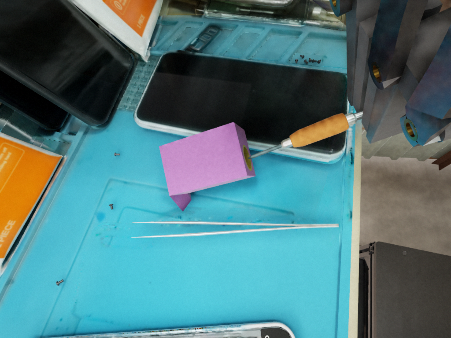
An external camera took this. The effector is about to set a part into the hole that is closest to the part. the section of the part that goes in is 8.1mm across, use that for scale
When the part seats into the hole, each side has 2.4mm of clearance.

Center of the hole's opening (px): [247, 157]
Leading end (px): [248, 158]
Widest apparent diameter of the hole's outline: 23 px
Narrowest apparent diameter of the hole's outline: 5 px
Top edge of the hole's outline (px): [244, 146]
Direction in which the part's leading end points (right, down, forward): [-0.90, 0.34, 0.28]
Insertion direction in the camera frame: [-0.92, 0.25, 0.29]
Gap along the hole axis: 0.3 mm
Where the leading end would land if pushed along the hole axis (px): [247, 158]
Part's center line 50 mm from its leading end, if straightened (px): [341, 132]

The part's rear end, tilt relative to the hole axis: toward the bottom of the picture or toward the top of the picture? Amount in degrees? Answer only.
Up, 5.5 degrees

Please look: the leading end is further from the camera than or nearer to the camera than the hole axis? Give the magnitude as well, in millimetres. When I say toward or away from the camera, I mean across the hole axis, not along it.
Hard to tell from this view: somewhere between 9.0 mm nearer and 3.0 mm further. I'd look again from closer, or from another side.

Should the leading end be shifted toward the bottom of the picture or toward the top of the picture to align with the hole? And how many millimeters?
Up, 0.4 mm
